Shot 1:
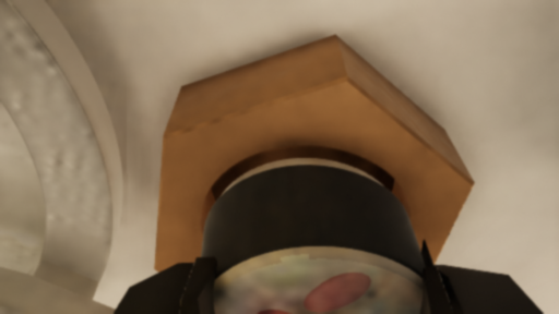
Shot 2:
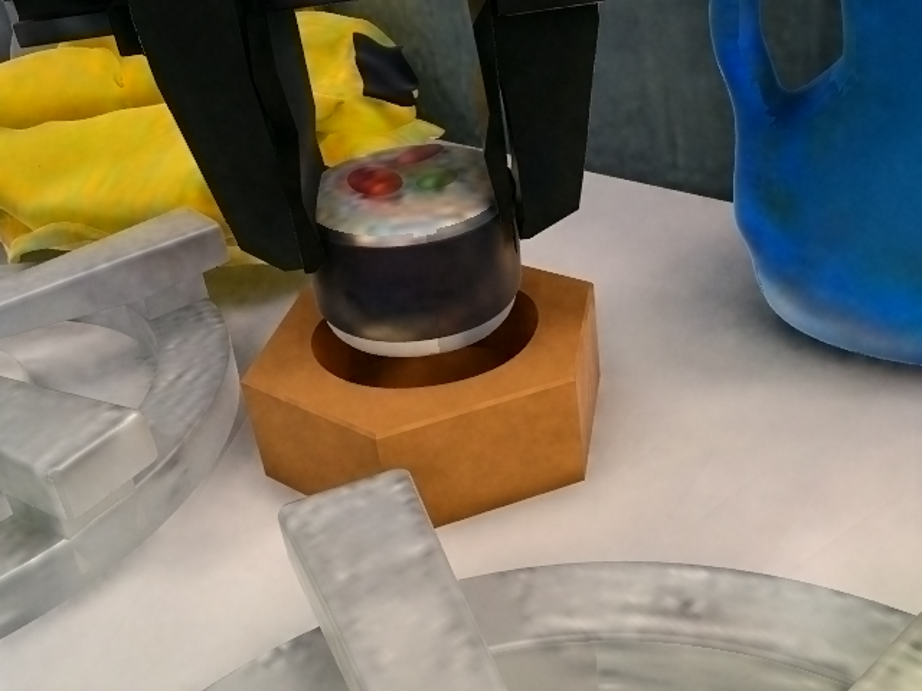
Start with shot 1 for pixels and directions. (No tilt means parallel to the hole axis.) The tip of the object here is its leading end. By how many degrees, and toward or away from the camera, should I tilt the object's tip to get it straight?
4 degrees, away from the camera.

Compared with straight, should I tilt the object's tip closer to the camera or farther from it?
Farther from the camera.

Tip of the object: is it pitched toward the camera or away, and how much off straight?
Toward, 4°

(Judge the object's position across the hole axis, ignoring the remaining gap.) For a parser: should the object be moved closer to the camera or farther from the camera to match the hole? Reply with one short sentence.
It should be moved farther from the camera.

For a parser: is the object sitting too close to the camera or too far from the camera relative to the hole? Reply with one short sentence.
It is too close to the camera.

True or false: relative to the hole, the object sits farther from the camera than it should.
False
